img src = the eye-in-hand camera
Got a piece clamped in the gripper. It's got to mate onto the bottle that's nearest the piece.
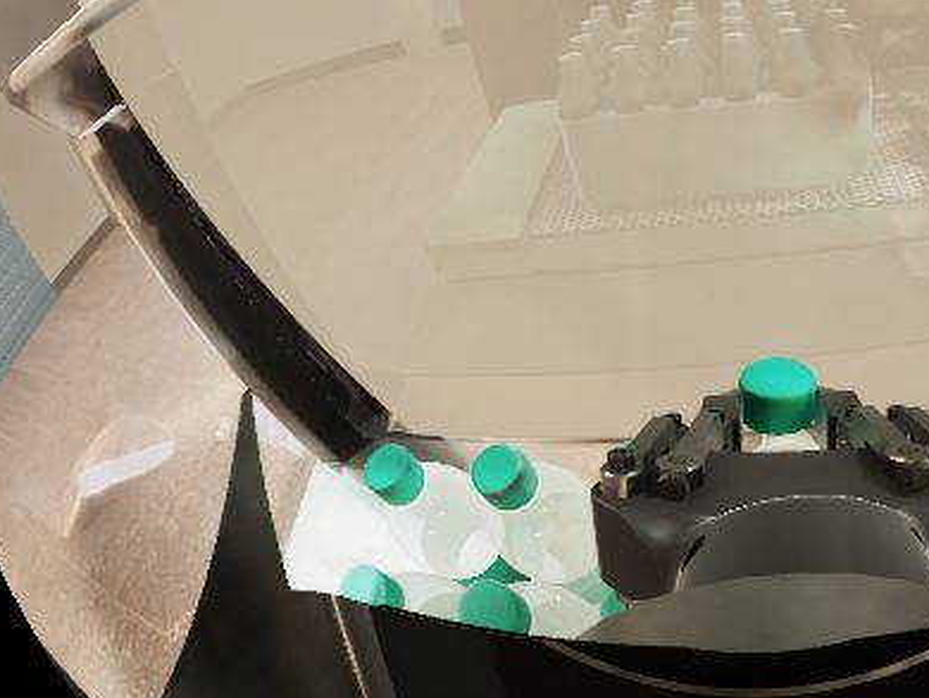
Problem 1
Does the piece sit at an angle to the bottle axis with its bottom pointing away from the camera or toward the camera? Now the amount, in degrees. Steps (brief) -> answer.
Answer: If it were straight, the piece would be seen about 33° from end-on
It's seen about 52° from end-on
Its back end leans 52 - 33 = 19° away from the camera, so its bottom points toward the camera
So: 19 deg toward

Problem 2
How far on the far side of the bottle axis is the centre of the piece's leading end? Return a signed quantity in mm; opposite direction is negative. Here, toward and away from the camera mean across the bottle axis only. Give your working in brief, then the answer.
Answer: Bottom at [777, 411], bottle at [787, 446]
Gap along the axis ≈ 37.0 mm
Pushed straight on, it lands at [780, 454]
Its miss has a component of 7.7 px toward the camera
Scale that way ≈ 1.89 px/mm
Offset = 7.7 / 1.89 = 4.1 mm
So: -4.1

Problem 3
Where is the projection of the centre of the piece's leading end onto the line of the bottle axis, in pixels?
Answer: [784, 403]

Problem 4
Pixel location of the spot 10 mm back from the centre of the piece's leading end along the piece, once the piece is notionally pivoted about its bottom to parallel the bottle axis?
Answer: [776, 398]
